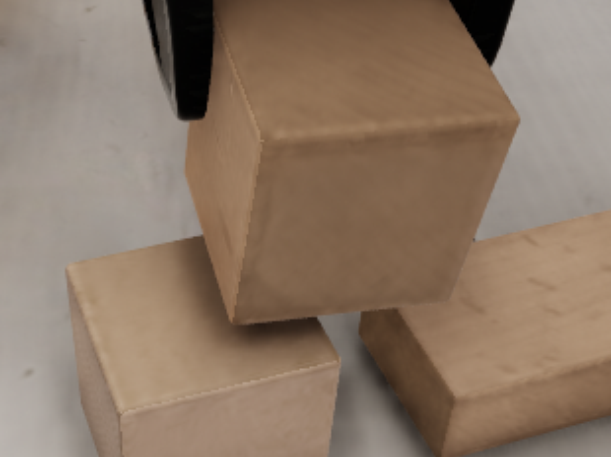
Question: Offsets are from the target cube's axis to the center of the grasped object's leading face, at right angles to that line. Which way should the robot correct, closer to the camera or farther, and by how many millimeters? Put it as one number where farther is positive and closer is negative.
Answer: -10 mm
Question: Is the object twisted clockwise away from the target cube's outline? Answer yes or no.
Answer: Yes
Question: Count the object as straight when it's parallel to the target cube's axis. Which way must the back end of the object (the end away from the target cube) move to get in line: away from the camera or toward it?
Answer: Away from the camera
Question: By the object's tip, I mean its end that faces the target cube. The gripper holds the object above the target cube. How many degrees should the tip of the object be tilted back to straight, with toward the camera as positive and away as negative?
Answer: +4°
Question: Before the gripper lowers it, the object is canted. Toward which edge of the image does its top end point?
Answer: Right
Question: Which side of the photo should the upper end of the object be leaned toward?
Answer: The left.
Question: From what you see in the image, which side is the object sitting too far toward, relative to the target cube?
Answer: The right
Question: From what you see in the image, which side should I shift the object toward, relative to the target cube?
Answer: The left
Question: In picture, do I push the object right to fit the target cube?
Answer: No
